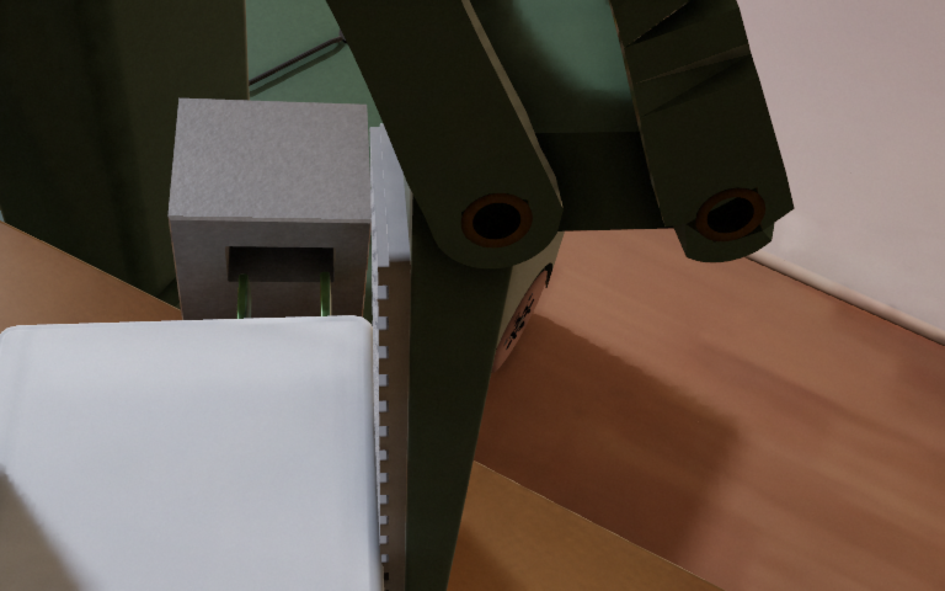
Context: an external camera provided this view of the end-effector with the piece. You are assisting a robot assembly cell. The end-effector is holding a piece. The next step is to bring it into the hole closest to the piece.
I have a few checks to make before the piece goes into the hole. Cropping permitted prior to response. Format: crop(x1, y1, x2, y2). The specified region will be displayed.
crop(0, 121, 470, 591)
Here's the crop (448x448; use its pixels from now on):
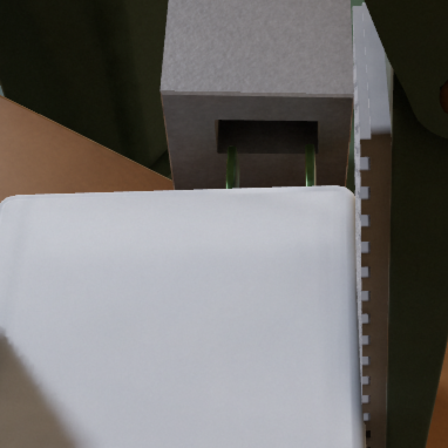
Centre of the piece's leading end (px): (272, 155)
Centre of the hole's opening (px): (267, 137)
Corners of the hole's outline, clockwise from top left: (214, 119), (320, 121), (318, 154), (216, 153)
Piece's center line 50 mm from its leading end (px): (266, 443)
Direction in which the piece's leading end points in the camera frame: [-0.08, -0.82, 0.57]
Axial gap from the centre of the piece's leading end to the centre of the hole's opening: 1.9 mm
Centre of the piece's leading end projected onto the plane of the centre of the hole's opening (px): (272, 146)
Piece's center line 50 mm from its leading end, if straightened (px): (268, 442)

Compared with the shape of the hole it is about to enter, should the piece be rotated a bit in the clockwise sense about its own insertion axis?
Yes

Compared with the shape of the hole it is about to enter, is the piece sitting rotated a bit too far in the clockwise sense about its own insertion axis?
No

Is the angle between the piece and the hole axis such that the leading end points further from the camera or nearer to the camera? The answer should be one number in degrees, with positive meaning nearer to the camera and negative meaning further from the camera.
1

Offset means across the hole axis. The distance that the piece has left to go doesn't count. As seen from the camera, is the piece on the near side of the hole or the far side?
far

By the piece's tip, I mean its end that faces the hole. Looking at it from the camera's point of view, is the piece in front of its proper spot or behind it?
behind
